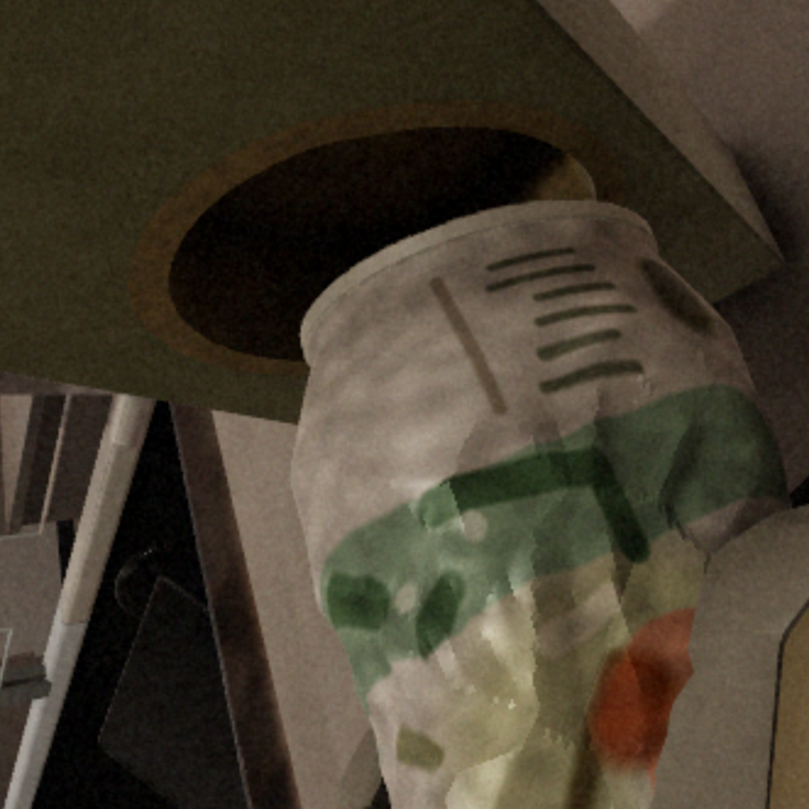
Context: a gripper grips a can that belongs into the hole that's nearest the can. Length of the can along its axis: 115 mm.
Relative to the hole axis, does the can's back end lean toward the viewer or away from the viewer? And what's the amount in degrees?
4 degrees away
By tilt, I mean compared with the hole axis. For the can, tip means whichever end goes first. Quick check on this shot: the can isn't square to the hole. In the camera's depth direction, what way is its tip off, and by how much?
Toward the camera, 4°
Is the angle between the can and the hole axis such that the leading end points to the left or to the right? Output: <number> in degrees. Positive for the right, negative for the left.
0
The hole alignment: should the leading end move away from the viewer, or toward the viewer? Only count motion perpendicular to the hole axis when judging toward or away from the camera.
Away
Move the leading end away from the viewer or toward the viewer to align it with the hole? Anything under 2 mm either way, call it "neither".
neither
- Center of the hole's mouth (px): [398, 260]
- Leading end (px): [483, 294]
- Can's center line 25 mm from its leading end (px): [532, 449]
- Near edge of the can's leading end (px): [468, 212]
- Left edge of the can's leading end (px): [305, 348]
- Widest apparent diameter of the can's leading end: 367 px
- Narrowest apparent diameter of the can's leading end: 140 px
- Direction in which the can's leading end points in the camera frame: [-0.32, -0.86, 0.40]
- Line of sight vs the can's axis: 68 degrees
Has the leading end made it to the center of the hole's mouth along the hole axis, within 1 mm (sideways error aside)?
No
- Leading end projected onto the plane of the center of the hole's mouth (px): [465, 237]
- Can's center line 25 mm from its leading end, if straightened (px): [531, 446]
